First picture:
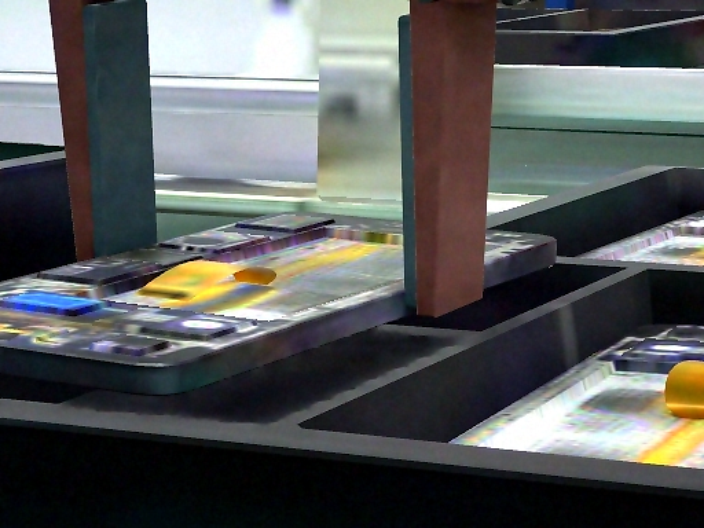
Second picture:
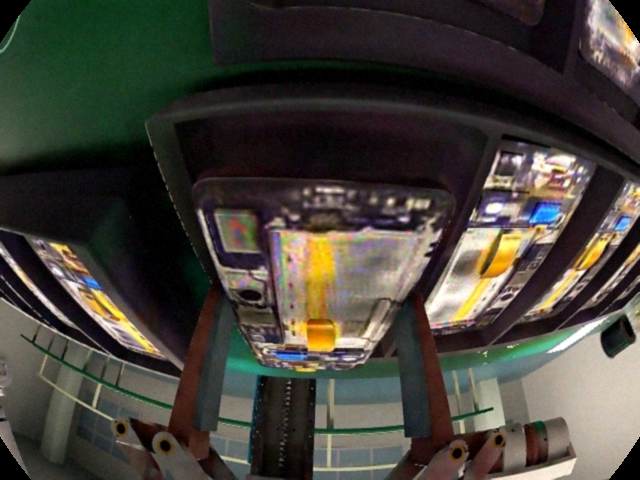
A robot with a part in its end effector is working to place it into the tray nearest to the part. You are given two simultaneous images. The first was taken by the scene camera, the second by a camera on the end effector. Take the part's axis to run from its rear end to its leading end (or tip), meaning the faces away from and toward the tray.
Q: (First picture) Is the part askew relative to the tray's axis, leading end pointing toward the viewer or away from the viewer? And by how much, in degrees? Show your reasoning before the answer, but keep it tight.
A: Leading end at [237, 302]
10 mm back along its center line: [237, 255]
If it were straight, that would be at [236, 255]
The difference has a component of 0.1 px toward the viewer
At about 0.77 px/mm, that's 0.1 / 0.77 = 0.1 mm
Its rear end leans asin(0.1 / 10) = 1° that way, so its leading end points away from the viewer
Final answer: away, 1°
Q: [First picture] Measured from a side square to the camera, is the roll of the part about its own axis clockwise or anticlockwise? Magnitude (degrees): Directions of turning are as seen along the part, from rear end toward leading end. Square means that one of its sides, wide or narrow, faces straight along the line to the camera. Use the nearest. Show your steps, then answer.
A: Across its leading end, its midline runs from [92, 284] to [394, 321]
Square to the camera, that would run from [56, 303] to [417, 301]
So it's rolled about 34° clockwise
Final answer: clockwise, 34°
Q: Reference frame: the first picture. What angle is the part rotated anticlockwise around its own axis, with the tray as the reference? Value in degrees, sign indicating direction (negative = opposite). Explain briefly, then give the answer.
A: Across its leading end, its midline runs from [92, 284] to [394, 321]
Matched to the tray, that would run from [86, 286] to [399, 319]
So it's rolled about 3° clockwise
Final answer: -3
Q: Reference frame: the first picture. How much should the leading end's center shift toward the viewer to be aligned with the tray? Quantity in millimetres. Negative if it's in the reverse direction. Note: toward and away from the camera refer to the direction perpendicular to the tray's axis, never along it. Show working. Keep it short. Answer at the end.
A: The first picture: leading end at [237, 302], tray at [280, 319]
The second picture: leading end at [315, 315], tray at [328, 300]
Let g be the gap along the axis, d the offset away from the first picture's camera, and s the offset to the right in the first picture
s ≈ -8.8 mm
In the first picture it looks 3.8 mm out along the axis: 0.98 g + 0.19 d = 3.8
In the second picture it looks 7.5 mm out along the axis: 0.85 g - 0.45 d - 0.25 s = 7.5
Solving: g = 4.5 mm, d = -3.3 mm
Final answer: -3.3
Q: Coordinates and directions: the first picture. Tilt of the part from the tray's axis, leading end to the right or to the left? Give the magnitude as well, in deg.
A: left, 1°
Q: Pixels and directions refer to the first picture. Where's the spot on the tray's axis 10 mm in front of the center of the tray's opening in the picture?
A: [279, 272]
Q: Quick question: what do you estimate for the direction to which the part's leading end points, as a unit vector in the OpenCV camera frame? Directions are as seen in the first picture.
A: [0.00, 0.98, 0.18]
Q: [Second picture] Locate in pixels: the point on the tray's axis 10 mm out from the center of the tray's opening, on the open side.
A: [327, 318]
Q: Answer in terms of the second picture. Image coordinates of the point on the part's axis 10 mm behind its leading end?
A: [314, 333]
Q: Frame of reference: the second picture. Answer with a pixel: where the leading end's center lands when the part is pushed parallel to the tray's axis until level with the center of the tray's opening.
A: [315, 307]
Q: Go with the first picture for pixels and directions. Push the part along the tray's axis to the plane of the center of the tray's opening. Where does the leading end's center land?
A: [238, 323]
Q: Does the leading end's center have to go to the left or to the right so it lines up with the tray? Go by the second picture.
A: right
